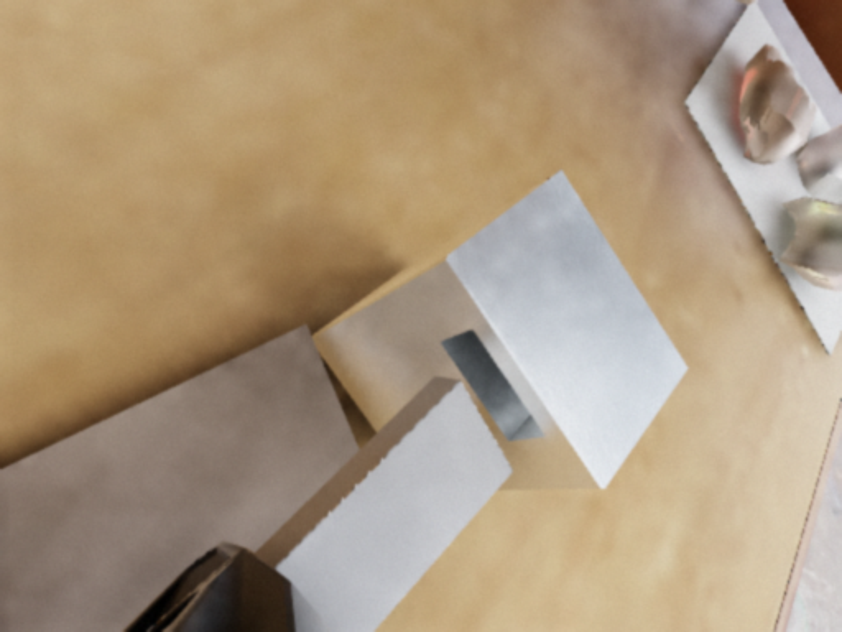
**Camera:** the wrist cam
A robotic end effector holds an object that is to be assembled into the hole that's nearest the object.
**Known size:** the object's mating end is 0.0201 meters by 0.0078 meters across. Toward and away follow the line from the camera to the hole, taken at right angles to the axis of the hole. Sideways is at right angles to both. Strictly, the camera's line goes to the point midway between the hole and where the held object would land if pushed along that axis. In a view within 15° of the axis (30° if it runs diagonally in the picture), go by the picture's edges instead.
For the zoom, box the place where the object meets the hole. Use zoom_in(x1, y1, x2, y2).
zoom_in(260, 190, 700, 630)
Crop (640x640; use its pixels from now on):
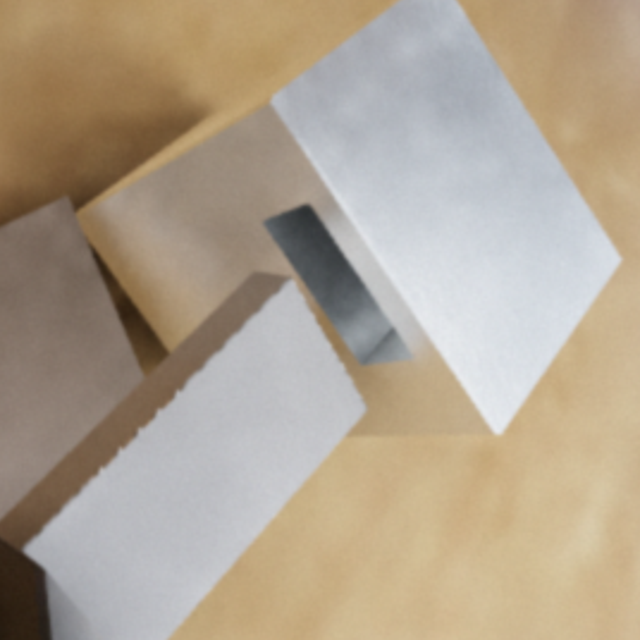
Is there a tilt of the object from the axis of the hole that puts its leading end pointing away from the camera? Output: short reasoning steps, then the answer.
If it were straight, the object would be seen about 59° from end-on
It's seen about 68° from end-on
Its back end leans 68 - 59 = 9° away from the camera, so its leading end points towards the camera
Final answer: No
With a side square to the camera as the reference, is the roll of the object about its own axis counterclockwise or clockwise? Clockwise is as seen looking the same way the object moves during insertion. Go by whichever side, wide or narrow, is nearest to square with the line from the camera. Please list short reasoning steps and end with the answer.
Across its leading end, its midline runs from (272, 273) to (351, 398)
Square to the camera, that would run from (253, 279) to (374, 398)
So it's rolled about 32° clockwise
Final answer: Clockwise
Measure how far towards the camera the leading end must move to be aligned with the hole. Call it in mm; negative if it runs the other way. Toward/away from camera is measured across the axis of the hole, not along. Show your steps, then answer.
Leading end at (313, 338), hole at (336, 288)
Gap along the axis ≈ 4.7 mm
Pushed straight in, it lands at (335, 314)
Its miss has a component of 18.8 px away from the camera
Scale that way ≈ 4.61 px/mm
Offset = 18.8 / 4.61 = 4.1 mm
Final answer: +4.1
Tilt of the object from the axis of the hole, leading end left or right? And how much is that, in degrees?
0°
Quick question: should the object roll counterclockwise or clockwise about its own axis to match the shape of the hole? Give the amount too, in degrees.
Counterclockwise, 12°
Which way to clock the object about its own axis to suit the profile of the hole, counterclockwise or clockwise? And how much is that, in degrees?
Counterclockwise, 12°
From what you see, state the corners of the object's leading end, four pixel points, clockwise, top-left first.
(253, 270), (291, 276), (372, 405), (331, 392)
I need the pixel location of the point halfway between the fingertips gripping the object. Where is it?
(21, 628)
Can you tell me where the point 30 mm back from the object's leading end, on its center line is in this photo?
(128, 528)
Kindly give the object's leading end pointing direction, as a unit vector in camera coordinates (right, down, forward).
[0.68, -0.59, 0.43]
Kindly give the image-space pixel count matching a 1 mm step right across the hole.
8.5
